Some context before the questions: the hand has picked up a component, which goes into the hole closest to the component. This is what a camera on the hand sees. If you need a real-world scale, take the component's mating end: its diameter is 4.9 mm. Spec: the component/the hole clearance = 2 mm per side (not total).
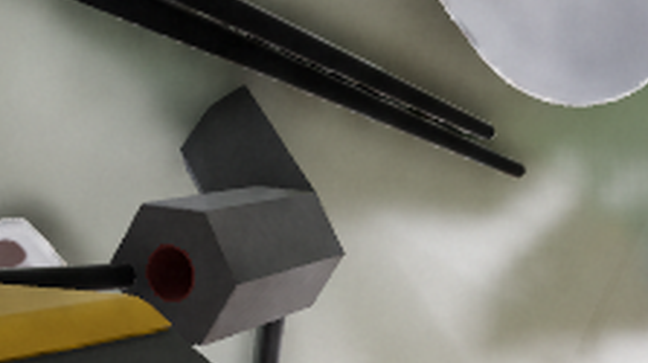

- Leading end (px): [129, 275]
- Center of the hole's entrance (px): [170, 273]
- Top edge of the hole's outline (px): [163, 247]
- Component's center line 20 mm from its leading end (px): [53, 281]
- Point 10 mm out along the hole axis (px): [136, 281]
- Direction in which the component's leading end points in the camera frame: [0.62, 0.10, 0.78]
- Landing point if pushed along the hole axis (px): [131, 275]

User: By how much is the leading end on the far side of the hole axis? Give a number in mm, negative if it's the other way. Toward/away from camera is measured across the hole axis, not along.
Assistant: 8.1

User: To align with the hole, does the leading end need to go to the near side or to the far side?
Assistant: Near side

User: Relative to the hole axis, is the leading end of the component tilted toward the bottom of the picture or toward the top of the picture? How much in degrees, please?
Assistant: 5° down
